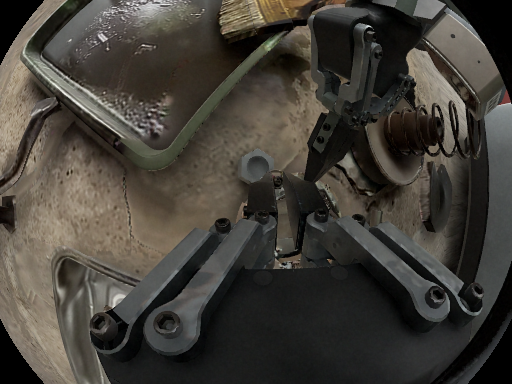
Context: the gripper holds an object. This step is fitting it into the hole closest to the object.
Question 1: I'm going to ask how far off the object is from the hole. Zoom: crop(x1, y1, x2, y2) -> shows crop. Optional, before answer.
crop(220, 120, 320, 220)
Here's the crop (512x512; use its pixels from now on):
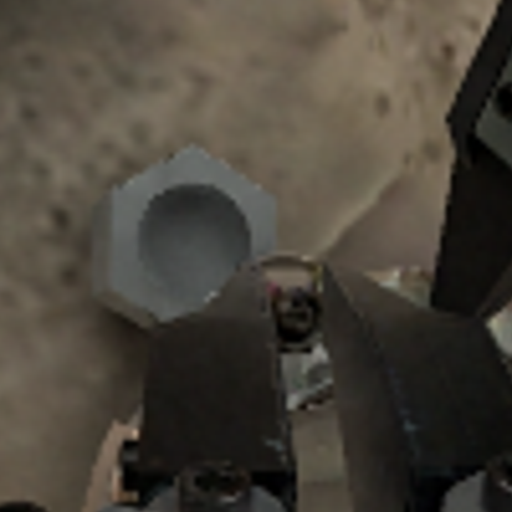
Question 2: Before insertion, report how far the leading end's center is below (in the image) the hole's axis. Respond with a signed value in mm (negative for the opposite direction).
12
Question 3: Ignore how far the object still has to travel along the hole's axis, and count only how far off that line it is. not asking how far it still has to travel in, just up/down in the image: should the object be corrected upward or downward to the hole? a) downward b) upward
b
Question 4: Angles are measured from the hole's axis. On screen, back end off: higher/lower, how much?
Lower, 16°
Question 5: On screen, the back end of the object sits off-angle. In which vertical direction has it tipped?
Down
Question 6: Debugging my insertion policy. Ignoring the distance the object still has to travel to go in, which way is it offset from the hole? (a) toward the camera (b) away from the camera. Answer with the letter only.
b
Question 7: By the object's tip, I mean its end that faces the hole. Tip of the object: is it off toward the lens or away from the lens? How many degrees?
Away from the lens, 15°
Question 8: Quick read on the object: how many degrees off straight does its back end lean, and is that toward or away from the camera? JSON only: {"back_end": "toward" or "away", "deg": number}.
{"back_end": "toward", "deg": 15}
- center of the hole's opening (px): (194, 241)
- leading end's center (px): (281, 301)
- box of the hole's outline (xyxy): [136, 183, 250, 300]
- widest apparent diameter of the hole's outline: 118 px
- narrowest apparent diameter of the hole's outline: 113 px
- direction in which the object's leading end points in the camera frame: [-0.06, -0.35, 0.94]
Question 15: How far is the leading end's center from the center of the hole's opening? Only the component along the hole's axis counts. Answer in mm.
Hard to tell at this size: roughly 19 to 36 mm. A closer look would help.
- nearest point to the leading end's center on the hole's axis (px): (235, 224)
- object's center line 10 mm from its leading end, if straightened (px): (307, 298)
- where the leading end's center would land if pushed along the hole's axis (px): (235, 308)
